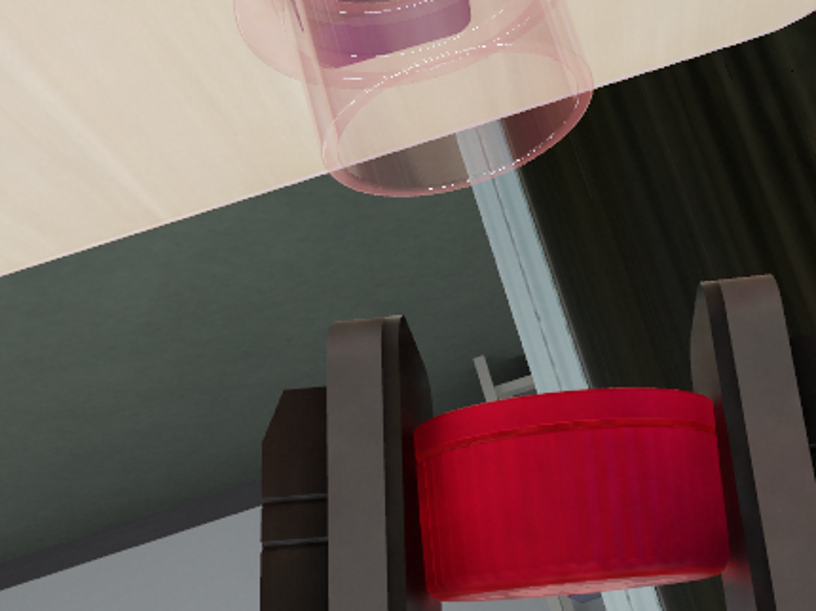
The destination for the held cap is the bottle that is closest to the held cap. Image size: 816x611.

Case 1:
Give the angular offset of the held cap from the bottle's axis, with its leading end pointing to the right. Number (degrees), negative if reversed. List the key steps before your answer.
Leading end at [563, 421]
10 mm back along its center line: [573, 523]
If it were straight, that would be at [594, 518]
The difference has a component of 21.7 px to the left
At about 10.48 px/mm, that's 21.7 / 10.48 = 2.1 mm
Its back end leans asin(2.1 / 10) = 12° that way, so its leading end points to the right
So: 12
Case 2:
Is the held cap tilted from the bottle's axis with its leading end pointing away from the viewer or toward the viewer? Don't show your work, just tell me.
Toward
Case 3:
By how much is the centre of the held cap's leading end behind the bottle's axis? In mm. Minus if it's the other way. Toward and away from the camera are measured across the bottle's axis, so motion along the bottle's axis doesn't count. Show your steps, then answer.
Leading end at [563, 421], bottle at [460, 128]
Gap along the axis ≈ 24.0 mm
Pushed straight on, it lands at [493, 203]
Its miss has a component of 81.1 px away from the viewer
Scale that way ≈ 4.58 px/mm
Offset = 81.1 / 4.58 = 17.7 mm
So: 17.7
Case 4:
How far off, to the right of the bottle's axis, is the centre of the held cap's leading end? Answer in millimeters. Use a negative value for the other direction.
0.8
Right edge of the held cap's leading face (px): [714, 405]
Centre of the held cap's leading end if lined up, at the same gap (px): [540, 378]
